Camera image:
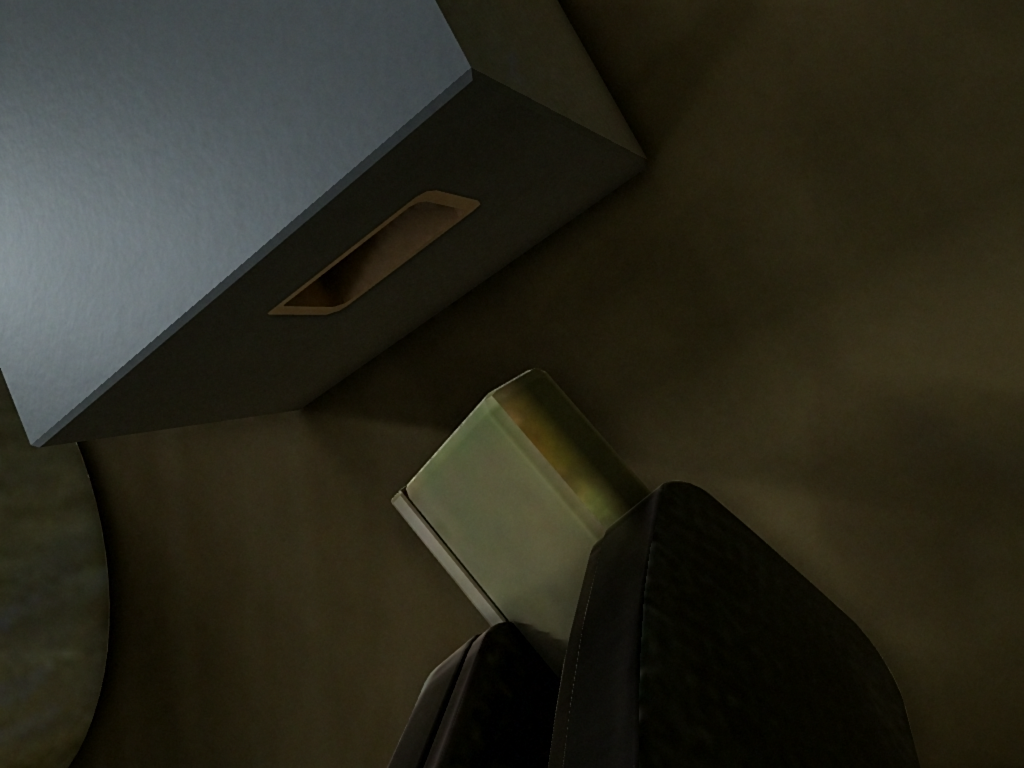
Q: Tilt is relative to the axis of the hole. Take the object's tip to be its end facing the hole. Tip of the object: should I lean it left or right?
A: Right.
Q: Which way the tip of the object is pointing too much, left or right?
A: It points too much to the left.
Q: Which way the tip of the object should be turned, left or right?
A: It should be turned to the right.
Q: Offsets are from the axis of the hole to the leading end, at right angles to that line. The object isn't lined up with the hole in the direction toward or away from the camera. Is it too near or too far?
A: Too near
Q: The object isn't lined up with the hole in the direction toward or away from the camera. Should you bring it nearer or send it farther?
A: Farther
